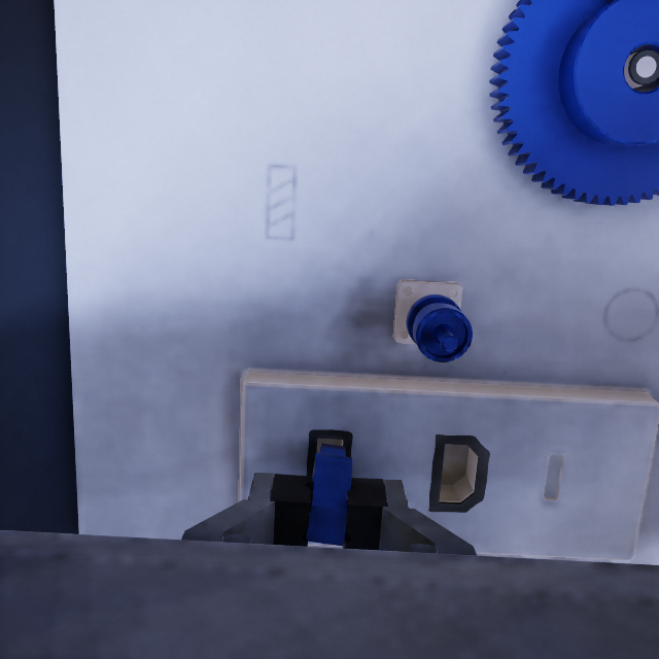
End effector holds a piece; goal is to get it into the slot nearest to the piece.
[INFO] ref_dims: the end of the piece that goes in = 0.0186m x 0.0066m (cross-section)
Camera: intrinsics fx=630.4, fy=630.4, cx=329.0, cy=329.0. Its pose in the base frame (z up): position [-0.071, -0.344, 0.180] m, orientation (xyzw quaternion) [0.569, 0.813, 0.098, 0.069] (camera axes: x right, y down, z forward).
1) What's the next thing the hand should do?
Twist the piece 6° counterclockwise, as seen from its rear end. Move the piece 1 mm away from the camera. Then slide it straight in.
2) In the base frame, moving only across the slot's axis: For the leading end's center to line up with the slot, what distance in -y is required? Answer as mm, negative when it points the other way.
0
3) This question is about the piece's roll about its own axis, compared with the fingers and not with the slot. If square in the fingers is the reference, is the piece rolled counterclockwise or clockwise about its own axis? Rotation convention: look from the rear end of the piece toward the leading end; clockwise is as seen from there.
Clockwise
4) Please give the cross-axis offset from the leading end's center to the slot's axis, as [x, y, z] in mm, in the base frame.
[0.6, 0.4, 0.0]
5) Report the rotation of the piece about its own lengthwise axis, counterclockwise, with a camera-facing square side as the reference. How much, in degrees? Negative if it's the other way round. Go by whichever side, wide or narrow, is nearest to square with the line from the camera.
-9
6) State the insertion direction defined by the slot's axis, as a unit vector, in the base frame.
[0.00, 0.00, -1.00]
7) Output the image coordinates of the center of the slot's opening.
(328, 470)
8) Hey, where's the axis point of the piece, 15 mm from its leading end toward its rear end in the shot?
(328, 502)
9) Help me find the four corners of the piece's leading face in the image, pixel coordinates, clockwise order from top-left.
(321, 442), (345, 446), (334, 506), (311, 502)
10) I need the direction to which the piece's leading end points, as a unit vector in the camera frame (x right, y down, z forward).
[0.00, -0.25, 0.97]
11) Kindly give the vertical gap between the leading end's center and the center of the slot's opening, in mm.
4
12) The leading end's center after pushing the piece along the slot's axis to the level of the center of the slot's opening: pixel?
(328, 468)
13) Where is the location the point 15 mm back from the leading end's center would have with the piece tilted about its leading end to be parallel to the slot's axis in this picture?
(327, 502)
